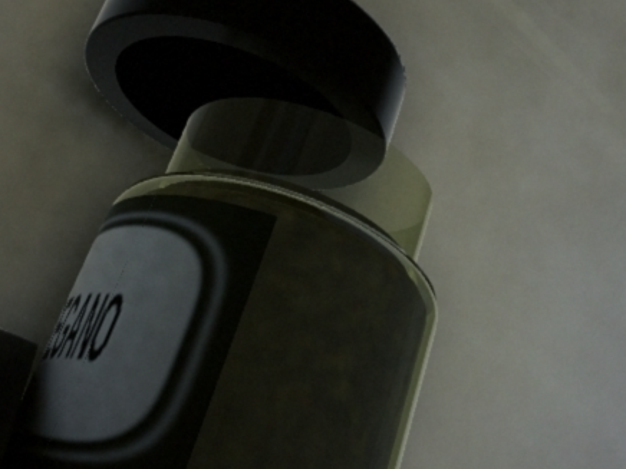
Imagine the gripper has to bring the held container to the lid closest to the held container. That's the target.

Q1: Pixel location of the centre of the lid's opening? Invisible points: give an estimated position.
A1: [232, 112]
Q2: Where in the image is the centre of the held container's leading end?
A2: [307, 170]
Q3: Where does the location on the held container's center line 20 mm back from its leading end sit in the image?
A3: [258, 307]
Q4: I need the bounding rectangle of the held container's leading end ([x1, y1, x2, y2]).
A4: [186, 97, 433, 232]
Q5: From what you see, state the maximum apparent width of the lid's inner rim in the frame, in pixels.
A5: 251
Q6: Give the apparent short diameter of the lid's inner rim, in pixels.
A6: 112
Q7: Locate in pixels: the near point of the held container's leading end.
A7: [334, 115]
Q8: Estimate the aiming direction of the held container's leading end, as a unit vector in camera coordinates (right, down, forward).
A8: [0.31, -0.83, 0.46]
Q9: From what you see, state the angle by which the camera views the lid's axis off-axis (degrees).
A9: 63.7
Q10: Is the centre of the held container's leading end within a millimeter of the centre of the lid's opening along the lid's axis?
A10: no
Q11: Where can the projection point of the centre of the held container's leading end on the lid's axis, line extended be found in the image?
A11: [217, 149]
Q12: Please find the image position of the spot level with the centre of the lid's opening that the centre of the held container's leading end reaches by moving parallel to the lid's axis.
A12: [320, 132]
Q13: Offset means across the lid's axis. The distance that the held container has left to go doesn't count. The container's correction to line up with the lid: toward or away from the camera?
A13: Away
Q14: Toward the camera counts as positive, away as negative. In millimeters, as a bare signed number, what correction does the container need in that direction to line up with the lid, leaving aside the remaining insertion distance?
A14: -3.8
